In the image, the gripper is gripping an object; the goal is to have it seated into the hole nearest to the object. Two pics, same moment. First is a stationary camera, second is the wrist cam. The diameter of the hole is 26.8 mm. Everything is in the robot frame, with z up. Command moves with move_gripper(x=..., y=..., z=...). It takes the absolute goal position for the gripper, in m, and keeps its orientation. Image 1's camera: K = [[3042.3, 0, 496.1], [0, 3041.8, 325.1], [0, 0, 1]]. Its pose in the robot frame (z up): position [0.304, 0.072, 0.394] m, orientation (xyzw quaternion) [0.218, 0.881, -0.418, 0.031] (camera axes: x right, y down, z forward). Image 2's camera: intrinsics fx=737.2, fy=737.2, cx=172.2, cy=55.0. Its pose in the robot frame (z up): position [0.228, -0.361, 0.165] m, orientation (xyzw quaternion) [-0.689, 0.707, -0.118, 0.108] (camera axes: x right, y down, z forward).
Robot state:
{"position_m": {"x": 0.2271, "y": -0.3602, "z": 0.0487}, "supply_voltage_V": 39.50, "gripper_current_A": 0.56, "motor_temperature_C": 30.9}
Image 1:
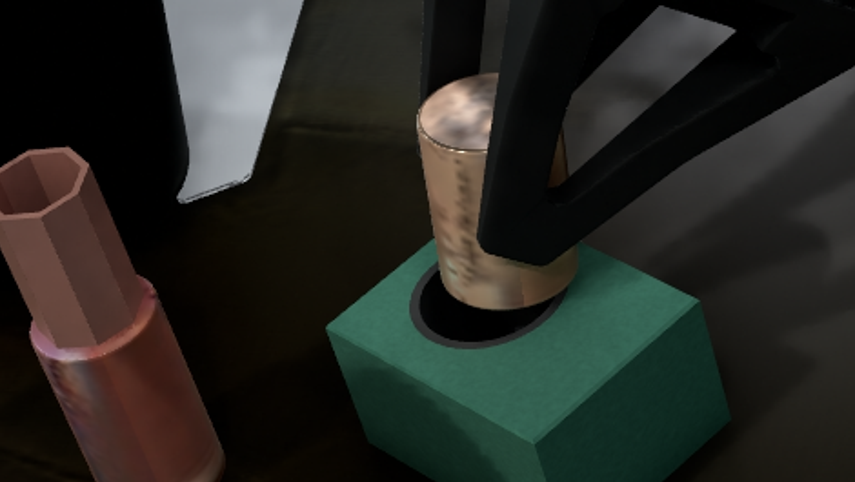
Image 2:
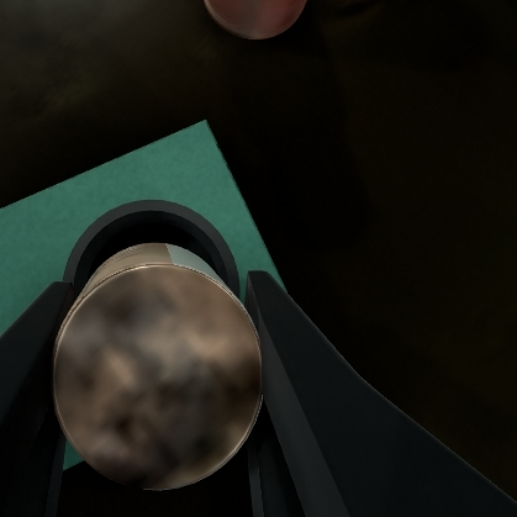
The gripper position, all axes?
{"x": 0.2271, "y": -0.3602, "z": 0.0487}
